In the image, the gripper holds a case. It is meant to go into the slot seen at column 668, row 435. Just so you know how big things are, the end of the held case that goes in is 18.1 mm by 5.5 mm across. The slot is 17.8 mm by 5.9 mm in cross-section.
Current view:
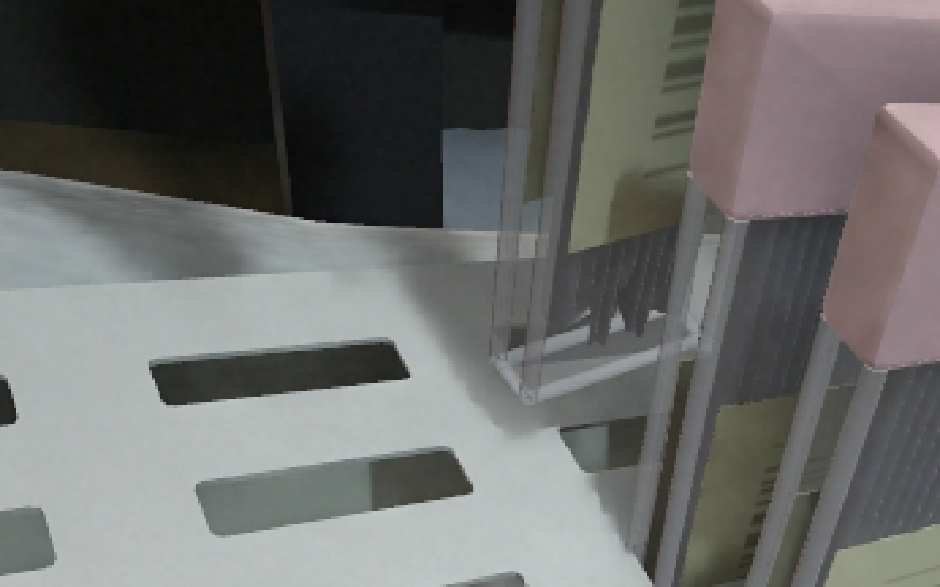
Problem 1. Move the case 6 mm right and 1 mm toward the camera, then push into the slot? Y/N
No. Tilt the case's tail end 3 deg left and 10 deg away from the camera, pivoting on its lower end. Twist it 12 deg clockwise, as seen from its tail end. Then make that move, and slide it straight in.
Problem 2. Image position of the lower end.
(605, 354)
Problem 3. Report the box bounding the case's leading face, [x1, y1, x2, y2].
[484, 301, 714, 414]
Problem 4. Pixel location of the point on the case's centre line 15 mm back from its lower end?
(635, 198)
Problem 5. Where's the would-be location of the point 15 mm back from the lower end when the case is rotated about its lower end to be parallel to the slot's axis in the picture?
(627, 174)
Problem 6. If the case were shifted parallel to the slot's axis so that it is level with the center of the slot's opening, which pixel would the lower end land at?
(598, 415)
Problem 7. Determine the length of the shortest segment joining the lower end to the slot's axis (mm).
6
